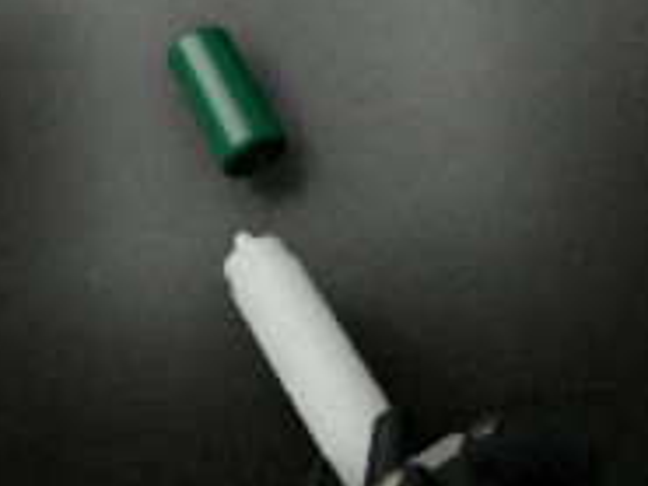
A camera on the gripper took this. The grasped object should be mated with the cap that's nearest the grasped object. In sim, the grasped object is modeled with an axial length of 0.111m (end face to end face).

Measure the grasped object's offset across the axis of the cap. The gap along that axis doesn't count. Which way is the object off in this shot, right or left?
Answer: It's off to the left.

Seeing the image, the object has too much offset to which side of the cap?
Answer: The left

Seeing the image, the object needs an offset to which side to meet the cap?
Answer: The right

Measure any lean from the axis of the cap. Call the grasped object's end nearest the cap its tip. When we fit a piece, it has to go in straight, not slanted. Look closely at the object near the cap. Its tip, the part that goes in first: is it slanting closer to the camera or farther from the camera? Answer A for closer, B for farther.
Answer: B

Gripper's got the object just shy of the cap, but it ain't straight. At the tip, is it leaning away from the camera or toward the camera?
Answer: Away

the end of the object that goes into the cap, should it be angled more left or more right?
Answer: right

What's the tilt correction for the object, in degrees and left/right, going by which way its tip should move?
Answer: 3° right

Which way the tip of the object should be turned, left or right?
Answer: It should be turned to the right.

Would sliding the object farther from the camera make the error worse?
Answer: No
